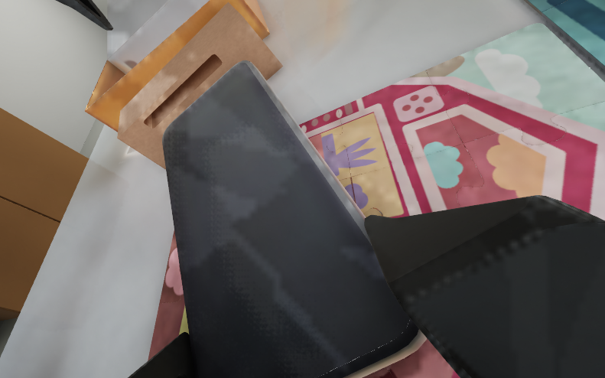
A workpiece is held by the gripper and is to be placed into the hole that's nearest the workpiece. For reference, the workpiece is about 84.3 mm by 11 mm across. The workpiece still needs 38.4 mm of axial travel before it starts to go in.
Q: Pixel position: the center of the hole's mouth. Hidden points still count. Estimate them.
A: (181, 93)
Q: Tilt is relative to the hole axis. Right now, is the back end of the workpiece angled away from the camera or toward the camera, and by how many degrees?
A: Away from the camera, 4 degrees
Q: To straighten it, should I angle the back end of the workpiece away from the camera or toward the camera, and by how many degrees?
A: Toward the camera, 4 degrees
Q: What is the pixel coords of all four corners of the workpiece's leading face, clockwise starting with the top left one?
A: (165, 126), (238, 60), (246, 69), (175, 133)
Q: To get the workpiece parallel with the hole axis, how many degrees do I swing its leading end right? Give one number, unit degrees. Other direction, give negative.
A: 1
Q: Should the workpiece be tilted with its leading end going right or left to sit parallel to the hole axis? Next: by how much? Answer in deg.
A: 1 degree right
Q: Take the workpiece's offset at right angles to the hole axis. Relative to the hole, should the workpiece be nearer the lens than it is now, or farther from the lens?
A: Farther
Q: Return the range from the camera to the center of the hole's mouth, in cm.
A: 26.5 cm
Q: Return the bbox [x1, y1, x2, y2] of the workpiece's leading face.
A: [165, 60, 246, 133]
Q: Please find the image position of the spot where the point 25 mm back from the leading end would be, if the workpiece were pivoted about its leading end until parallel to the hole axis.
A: (211, 116)
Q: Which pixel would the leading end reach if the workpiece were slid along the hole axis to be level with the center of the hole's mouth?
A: (197, 77)
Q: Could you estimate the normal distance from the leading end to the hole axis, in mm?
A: 19.2
